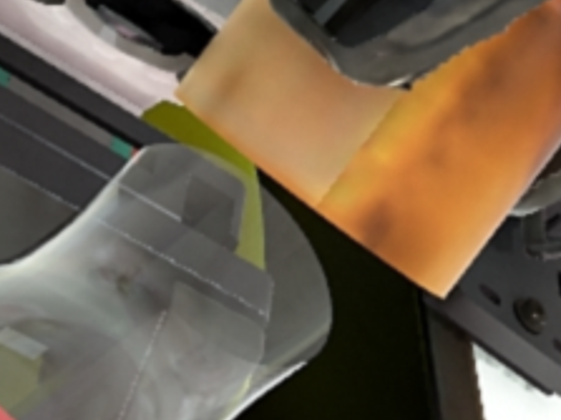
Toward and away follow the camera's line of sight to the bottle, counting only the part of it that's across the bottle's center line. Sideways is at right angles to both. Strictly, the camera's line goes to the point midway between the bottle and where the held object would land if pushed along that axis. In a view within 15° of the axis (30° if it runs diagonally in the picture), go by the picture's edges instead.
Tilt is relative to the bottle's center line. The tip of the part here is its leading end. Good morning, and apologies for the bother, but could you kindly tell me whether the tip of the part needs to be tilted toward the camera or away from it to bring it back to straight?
Away

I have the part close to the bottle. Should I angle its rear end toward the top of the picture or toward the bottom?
Bottom

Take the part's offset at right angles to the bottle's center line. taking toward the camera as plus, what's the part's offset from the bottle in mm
-2.0 mm

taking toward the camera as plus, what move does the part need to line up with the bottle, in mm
+2.0 mm

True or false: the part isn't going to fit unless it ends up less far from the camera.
True

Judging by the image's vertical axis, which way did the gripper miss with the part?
Down
